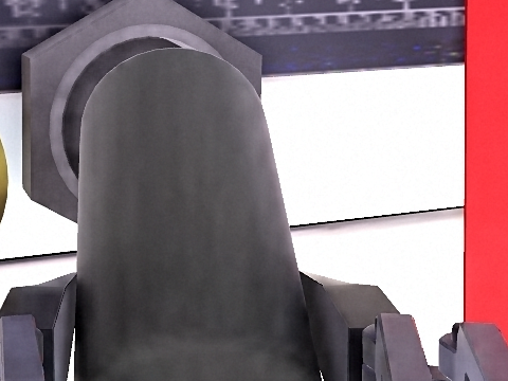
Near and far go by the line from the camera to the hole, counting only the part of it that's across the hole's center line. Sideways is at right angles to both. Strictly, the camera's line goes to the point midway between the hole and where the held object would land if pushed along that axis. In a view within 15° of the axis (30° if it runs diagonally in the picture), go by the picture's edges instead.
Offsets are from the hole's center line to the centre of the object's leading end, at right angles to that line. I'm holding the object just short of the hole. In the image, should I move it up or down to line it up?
down
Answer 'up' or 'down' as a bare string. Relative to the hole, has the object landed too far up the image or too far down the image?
up
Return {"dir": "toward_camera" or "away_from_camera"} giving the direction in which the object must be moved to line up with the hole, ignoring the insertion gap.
{"dir": "toward_camera"}
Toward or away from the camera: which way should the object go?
Toward the camera
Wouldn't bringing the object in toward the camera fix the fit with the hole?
Yes
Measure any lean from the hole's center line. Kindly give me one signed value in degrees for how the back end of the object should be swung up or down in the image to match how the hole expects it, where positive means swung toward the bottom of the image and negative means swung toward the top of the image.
-25.5°
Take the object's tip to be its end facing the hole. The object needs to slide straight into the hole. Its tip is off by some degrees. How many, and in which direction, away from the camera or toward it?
2.7 degrees, away from the camera.
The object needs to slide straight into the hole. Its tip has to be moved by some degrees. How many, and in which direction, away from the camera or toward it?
2.7 degrees, toward the camera.
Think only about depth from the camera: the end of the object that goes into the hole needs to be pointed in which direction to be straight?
Toward the camera
